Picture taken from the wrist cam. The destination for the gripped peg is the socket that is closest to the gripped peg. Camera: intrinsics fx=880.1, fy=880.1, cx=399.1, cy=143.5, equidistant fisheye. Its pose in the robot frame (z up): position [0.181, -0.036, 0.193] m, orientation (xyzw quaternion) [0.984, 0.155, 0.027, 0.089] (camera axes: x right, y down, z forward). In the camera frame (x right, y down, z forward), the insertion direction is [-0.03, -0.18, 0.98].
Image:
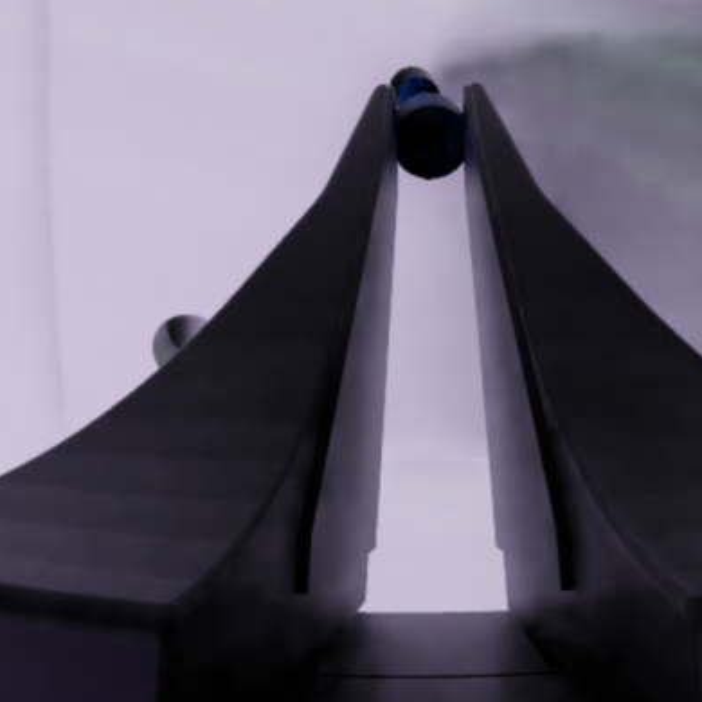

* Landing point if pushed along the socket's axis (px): [416, 89]

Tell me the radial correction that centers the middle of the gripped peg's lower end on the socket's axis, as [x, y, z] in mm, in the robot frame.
[-0.7, -0.1, 0.0]
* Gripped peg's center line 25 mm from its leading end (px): [430, 137]
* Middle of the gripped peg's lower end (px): [418, 96]

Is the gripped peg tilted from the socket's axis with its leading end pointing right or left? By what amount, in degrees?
Left, 1.6°

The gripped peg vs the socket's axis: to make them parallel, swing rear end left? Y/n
Yes

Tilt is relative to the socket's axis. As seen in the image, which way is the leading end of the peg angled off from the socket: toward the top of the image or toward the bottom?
top

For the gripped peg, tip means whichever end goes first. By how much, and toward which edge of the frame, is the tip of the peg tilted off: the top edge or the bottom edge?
7.8° toward the top edge
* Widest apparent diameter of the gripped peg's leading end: 43 px
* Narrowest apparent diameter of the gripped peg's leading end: 40 px

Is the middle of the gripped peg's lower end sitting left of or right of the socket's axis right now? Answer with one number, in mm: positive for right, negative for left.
1

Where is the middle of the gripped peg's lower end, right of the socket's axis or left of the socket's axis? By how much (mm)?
Right, 1 mm
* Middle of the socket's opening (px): [412, 89]

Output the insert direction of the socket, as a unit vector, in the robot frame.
[0.00, 0.00, -1.00]

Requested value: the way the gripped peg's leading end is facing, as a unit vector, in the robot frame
[-0.07, 0.12, -0.99]
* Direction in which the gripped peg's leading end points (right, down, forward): [-0.05, -0.31, 0.95]
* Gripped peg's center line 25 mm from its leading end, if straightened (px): [425, 117]
